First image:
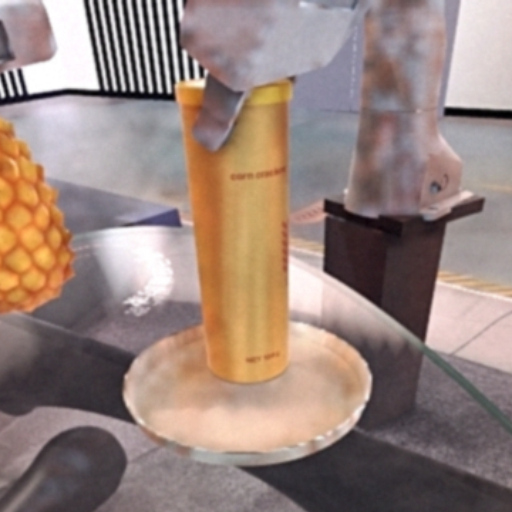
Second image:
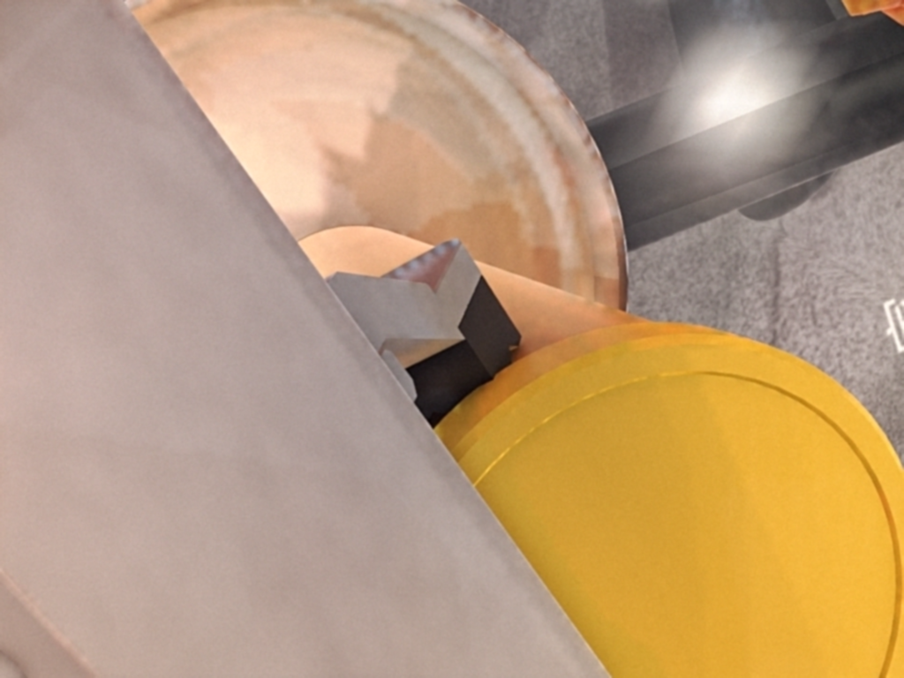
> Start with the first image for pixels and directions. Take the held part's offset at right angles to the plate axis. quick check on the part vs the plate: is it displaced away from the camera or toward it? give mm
away from the camera, 14.0 mm
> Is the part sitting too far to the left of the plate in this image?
No
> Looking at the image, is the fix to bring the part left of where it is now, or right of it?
The fix is to bring it left.
